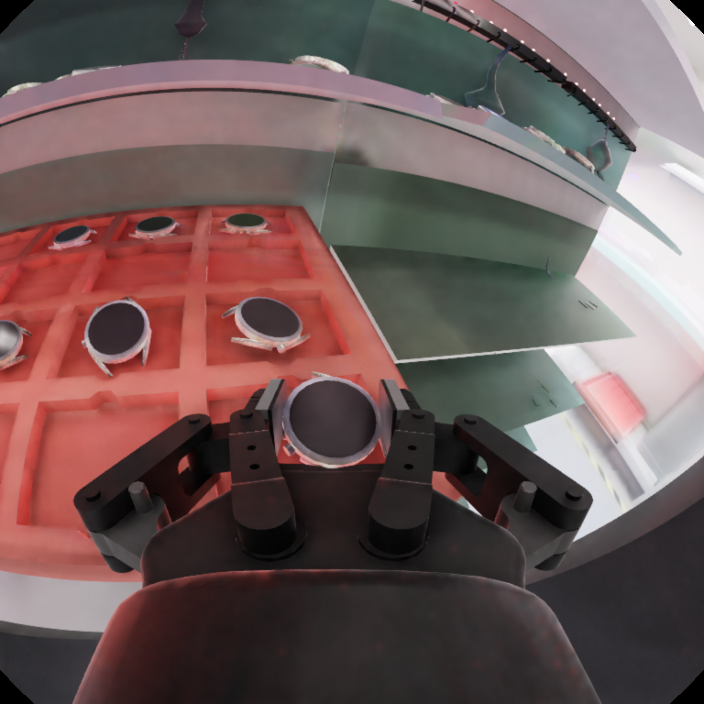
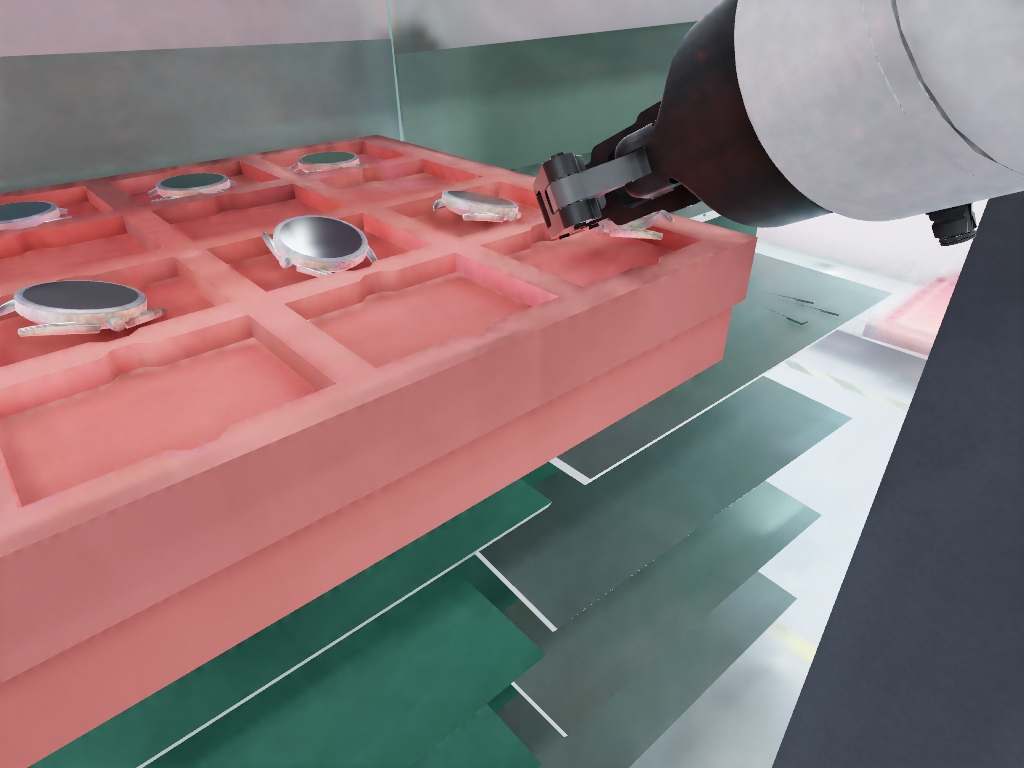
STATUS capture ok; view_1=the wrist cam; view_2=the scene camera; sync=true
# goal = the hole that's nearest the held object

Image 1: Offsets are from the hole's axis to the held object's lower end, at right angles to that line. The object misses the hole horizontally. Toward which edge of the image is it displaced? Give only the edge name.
right
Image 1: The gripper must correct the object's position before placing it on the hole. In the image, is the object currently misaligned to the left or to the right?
To the right
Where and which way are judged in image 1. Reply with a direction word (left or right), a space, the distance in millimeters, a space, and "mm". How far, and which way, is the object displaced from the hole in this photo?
right 12.1 mm
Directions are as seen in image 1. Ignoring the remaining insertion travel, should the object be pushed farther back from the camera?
No.
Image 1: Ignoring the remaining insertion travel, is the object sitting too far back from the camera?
Yes.
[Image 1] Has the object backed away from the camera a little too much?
Yes
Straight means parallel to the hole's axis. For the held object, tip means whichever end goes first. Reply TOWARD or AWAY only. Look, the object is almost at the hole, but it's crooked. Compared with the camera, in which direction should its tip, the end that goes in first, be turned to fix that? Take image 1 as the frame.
TOWARD
